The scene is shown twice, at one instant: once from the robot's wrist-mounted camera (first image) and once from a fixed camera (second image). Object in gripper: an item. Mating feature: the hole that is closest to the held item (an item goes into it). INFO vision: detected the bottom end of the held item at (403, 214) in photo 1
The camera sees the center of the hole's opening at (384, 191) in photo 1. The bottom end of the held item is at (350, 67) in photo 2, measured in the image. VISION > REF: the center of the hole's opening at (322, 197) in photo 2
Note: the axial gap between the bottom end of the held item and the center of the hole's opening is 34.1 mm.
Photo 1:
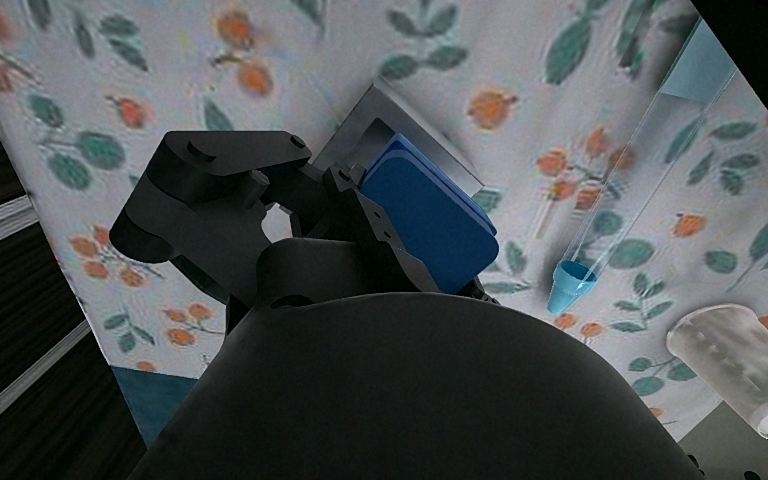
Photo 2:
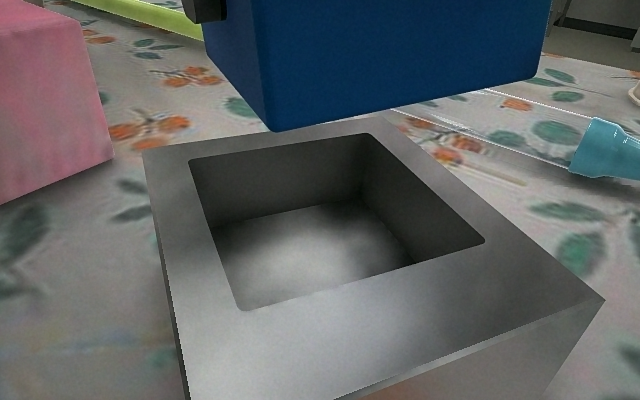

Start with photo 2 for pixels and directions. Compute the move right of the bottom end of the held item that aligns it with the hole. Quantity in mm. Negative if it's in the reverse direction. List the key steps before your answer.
Leading end at (350, 67), hole at (322, 197)
Gap along the axis ≈ 34.1 mm
Pushed straight in, it lands at (339, 176)
Its miss has a component of 15.3 px right
Scale that way ≈ 3.34 px/mm
Offset = 15.3 / 3.34 = 4.6 mm
=> -4.6
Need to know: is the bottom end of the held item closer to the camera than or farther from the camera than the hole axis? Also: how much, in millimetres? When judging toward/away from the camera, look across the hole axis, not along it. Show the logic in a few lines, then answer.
Photo 2: leading end at (350, 67), hole at (322, 197)
Photo 1: leading end at (403, 214), hole at (384, 191)
Let g be the gap along the axis, d the offset away from photo 2's camera, and s the offset to the right in photo 2
s ≈ 4.6 mm
In photo 2 it looks 34.4 mm out along the axis: 0.81 g + 0.58 d - 0.01 s = 34.4
In photo 1 it looks 12.4 mm across the axis (right is positive): 0.87 d + 0.5 s = 12.4
Solving: g = 34.2 mm, d = 11.6 mm
=> farther, 11.6 mm
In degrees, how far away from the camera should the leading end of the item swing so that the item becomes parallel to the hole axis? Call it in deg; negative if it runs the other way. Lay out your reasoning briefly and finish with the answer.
If it were straight, the item would be seen about 72° from end-on
It's seen about 74° from end-on
Its back end leans 74 - 72 = 2° farther from the camera, so its leading end points closer to the camera
=> 2
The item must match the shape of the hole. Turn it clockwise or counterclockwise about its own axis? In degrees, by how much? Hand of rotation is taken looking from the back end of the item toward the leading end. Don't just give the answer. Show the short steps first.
Across its leading end, its midline runs from (230, 88) to (451, 50)
Matched to the hole, that would run from (230, 88) to (450, 50)
So it's rolled about 0°
=> 0 degrees
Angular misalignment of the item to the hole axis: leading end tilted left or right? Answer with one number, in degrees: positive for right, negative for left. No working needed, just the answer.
6
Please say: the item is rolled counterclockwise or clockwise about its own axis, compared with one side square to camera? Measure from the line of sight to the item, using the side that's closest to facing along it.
counterclockwise
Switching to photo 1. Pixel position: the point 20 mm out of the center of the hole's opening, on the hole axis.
(382, 203)
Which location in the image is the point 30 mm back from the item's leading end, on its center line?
(402, 236)
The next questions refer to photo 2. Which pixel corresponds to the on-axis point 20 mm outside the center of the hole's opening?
(327, 134)
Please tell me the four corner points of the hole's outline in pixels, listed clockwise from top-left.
(186, 159), (369, 131), (489, 242), (237, 315)
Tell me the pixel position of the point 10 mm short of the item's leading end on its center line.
(350, 27)
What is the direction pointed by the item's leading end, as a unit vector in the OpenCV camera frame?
[0.05, 0.83, 0.55]
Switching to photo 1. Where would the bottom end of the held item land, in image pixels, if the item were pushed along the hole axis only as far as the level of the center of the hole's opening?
(403, 191)
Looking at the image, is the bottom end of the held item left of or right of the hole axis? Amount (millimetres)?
right, 12.5 mm
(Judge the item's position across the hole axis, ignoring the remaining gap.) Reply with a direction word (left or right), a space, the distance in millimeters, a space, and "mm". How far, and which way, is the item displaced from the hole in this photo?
right 12.5 mm
